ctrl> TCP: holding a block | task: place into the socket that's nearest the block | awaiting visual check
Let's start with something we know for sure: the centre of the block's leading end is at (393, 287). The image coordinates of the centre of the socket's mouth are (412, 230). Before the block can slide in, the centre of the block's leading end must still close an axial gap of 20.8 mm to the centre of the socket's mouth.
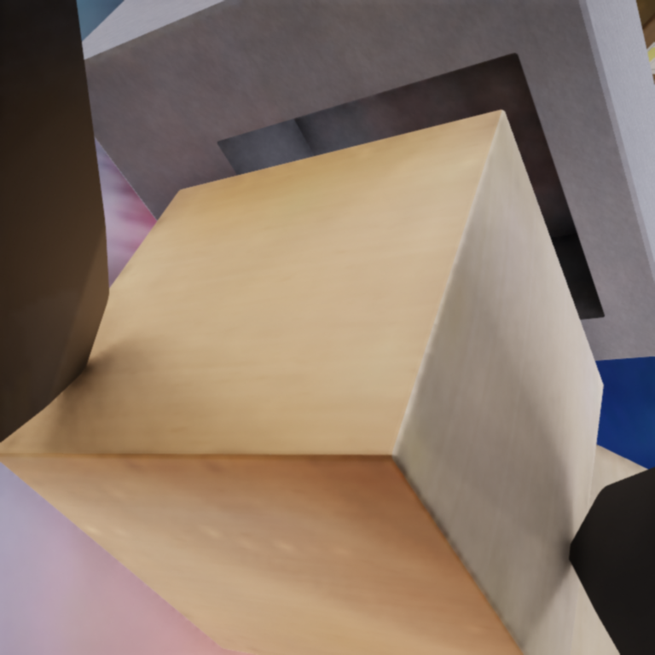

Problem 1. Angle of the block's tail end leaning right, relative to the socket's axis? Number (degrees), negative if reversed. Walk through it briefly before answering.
Leading end at (393, 287)
50 mm back along its center line: (296, 540)
If it were straight, that would be at (302, 540)
The difference has a component of 5.6 px left
At about 7.32 px/mm, that's 5.6 / 7.32 = 0.8 mm
Its tail end leans asin(0.8 / 50) = 1° that way, so its leading end points right
Answer: -1
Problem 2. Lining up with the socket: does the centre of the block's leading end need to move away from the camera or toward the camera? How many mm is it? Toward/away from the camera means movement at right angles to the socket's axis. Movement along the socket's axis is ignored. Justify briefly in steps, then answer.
Leading end at (393, 287), socket at (412, 230)
Gap along the axis ≈ 20.8 mm
Pushed straight in, it lands at (419, 213)
Its miss has a component of 17.9 px toward the camera
Scale that way ≈ 3.84 px/mm
Offset = 17.9 / 3.84 = 4.7 mm
Answer: 4.7 mm away
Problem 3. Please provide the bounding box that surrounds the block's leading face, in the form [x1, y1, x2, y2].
[178, 107, 604, 397]
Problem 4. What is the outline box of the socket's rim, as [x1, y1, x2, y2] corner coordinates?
[216, 51, 605, 344]
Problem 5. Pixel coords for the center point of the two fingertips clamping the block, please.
(347, 425)
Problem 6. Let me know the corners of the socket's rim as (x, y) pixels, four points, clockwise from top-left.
(216, 141), (516, 51), (605, 317), (345, 344)
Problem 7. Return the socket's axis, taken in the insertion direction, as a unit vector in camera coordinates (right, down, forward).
[0.30, -0.72, 0.62]
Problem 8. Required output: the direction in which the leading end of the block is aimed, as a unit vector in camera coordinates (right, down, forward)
[0.32, -0.72, 0.61]
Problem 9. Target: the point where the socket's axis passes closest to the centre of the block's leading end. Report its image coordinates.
(385, 303)
